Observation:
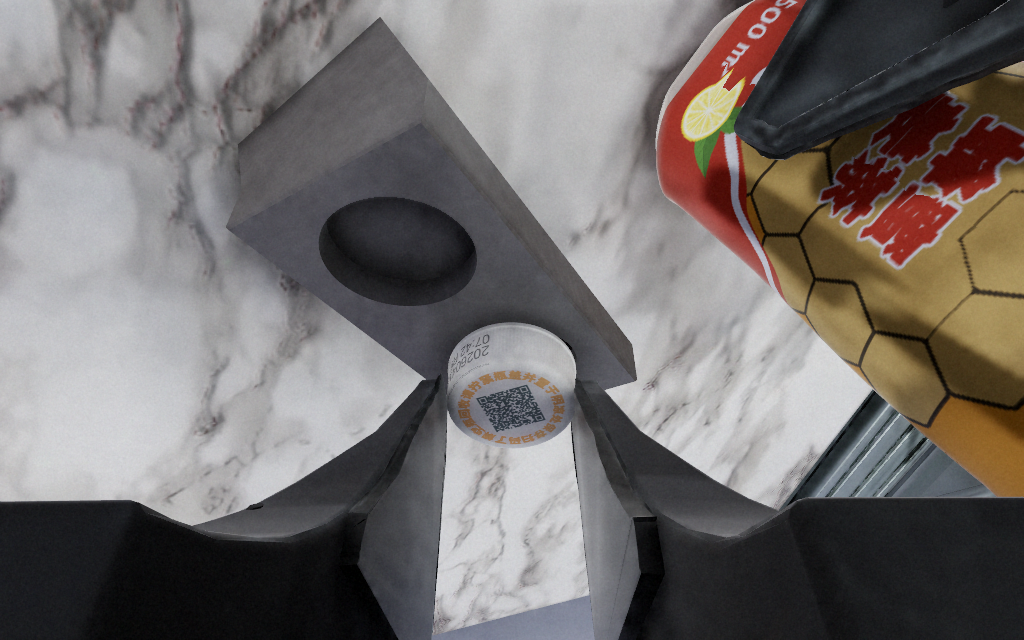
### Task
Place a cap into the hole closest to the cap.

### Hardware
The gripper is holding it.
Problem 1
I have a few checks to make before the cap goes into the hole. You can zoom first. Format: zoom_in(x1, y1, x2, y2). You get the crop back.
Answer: zoom_in(310, 270, 590, 550)
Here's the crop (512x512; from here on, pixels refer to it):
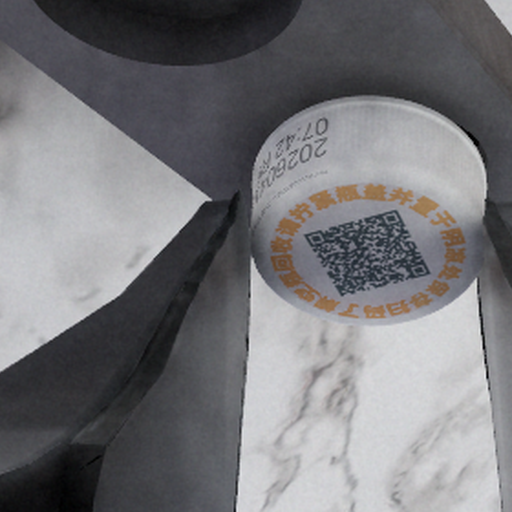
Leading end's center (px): (369, 184)
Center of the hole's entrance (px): (374, 172)
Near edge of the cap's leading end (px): (369, 93)
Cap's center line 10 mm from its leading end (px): (368, 239)
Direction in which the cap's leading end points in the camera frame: [0.01, -0.63, 0.78]
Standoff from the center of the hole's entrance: 4 mm
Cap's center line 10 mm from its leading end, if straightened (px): (369, 250)
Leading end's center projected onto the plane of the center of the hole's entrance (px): (369, 156)
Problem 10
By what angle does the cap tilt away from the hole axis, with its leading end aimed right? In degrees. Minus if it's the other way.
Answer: 0
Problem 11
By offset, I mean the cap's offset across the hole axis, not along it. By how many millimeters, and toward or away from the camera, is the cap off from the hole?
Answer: 4 mm toward the camera.
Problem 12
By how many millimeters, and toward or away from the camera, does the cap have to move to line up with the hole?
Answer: 4 mm away from the camera.
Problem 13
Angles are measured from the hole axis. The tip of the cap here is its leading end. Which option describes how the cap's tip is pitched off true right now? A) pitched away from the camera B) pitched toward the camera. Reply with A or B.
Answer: A
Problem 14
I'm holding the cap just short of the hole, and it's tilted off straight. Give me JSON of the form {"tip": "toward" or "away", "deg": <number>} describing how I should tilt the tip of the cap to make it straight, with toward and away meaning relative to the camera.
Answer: {"tip": "toward", "deg": 13}
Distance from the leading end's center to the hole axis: 4 mm
